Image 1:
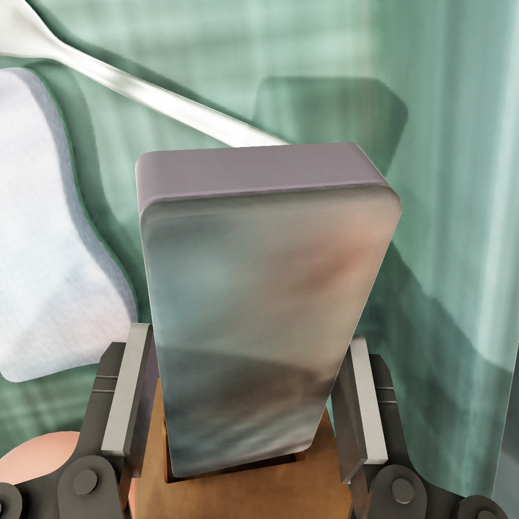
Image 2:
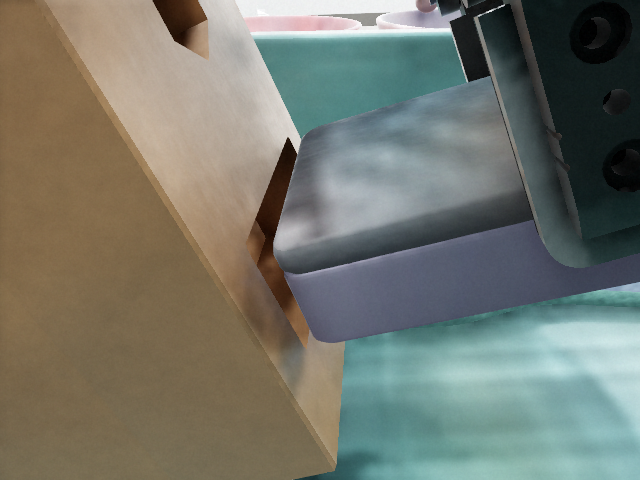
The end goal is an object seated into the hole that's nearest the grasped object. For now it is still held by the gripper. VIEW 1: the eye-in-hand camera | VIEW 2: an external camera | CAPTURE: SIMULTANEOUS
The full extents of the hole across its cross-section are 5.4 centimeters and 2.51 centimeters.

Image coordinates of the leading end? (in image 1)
[237, 435]

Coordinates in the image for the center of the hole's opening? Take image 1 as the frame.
[233, 437]

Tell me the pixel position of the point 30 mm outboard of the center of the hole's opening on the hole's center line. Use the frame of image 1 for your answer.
[236, 407]

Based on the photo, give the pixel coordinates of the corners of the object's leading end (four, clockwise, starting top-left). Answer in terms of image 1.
[169, 420], [290, 397], [307, 451], [176, 480]

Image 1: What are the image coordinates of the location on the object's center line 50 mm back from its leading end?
[246, 364]

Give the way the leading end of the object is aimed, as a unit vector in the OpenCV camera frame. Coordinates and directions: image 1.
[-0.09, 0.72, 0.69]

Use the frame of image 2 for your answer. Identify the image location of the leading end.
[305, 225]

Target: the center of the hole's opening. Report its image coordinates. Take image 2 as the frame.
[295, 227]

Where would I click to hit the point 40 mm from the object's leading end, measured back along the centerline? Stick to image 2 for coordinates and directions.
[492, 178]

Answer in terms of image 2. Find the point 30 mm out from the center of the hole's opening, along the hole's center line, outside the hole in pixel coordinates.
[425, 181]

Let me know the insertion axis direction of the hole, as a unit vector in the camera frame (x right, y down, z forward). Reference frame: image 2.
[-0.91, 0.31, 0.28]

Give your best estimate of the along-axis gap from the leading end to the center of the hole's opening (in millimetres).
3 mm

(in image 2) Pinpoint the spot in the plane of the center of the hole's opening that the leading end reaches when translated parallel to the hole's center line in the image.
[294, 229]

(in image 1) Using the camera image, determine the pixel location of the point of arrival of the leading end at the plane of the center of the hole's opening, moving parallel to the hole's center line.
[237, 438]

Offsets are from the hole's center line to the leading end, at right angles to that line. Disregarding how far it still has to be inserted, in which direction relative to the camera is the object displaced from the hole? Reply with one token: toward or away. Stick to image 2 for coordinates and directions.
toward

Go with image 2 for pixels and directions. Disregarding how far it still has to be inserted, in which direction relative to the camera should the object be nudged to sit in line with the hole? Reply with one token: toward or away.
away

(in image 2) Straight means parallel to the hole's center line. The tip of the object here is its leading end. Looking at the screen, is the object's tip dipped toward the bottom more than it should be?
No

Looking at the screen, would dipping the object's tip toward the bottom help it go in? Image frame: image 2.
Yes

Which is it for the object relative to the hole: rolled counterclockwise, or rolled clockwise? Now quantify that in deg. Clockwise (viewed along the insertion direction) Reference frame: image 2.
counterclockwise, 3 deg

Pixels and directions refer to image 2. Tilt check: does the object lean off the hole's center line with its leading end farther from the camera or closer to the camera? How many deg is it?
closer, 1 deg

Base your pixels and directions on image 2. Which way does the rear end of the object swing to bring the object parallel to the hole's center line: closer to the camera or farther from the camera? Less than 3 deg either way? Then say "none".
none

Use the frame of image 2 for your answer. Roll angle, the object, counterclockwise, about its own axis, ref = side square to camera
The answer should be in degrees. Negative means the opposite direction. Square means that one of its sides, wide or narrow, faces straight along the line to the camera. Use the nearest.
30

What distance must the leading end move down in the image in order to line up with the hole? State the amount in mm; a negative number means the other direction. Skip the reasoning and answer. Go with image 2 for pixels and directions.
0

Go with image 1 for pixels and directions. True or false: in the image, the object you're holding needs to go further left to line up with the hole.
True

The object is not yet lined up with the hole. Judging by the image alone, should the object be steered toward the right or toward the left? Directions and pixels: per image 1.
Toward the left
